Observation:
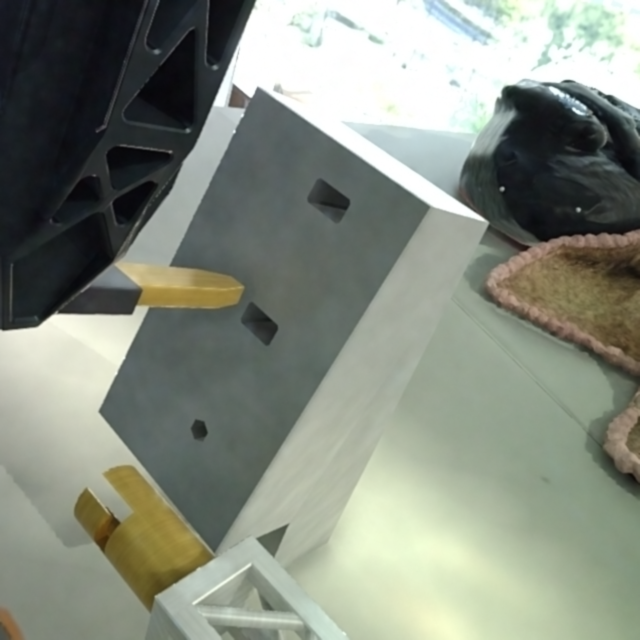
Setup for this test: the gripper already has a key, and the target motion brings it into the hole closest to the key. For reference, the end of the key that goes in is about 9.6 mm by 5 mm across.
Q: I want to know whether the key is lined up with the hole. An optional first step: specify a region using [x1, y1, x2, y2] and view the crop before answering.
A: [80, 150, 310, 380]
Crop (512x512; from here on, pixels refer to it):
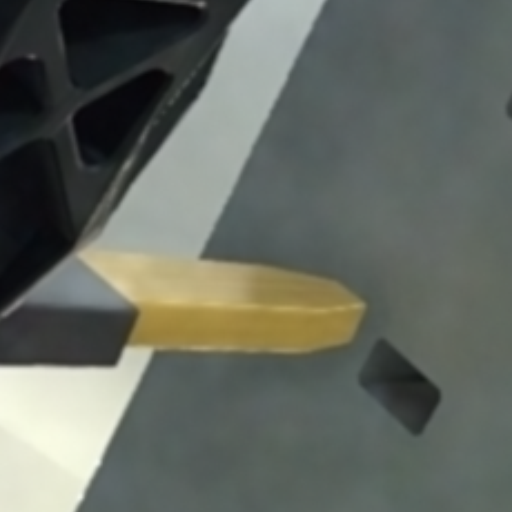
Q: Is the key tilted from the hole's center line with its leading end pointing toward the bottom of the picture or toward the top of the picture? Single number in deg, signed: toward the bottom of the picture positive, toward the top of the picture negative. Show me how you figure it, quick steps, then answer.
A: Leading end at [343, 312]
30 mm back along its center line: [122, 299]
If it were straight, that would be at [118, 306]
The difference has a component of 7.3 px toward the top of the picture
At about 11.36 px/mm, that's 7.3 / 11.36 = 0.6 mm
Its back end leans asin(0.6 / 30) = 1° that way, so its leading end points toward the bottom of the picture
=> 1
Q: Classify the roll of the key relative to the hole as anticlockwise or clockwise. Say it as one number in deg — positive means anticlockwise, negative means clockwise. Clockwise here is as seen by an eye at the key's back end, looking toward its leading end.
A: 5
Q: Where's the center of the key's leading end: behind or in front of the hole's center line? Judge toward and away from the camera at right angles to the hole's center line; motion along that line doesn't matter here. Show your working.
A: Leading end at [343, 312], hole at [398, 386]
Gap along the axis ≈ 6.3 mm
Pushed straight in, it lands at [382, 313]
Its miss has a component of 16.4 px away from the viewer
Scale that way ≈ 7.22 px/mm
Offset = 16.4 / 7.22 = 2.3 mm
=> Behind
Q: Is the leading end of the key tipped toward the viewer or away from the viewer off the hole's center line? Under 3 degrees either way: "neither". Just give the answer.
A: neither
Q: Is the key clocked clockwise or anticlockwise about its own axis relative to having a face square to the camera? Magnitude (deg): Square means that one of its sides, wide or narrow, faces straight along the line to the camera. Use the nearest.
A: 28 degrees clockwise
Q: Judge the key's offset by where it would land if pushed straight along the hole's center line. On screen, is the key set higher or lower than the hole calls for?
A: higher
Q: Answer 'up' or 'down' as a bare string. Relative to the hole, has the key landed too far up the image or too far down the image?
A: up
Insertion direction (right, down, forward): [0.56, -0.02, 0.83]
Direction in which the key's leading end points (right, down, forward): [0.54, 0.00, 0.84]
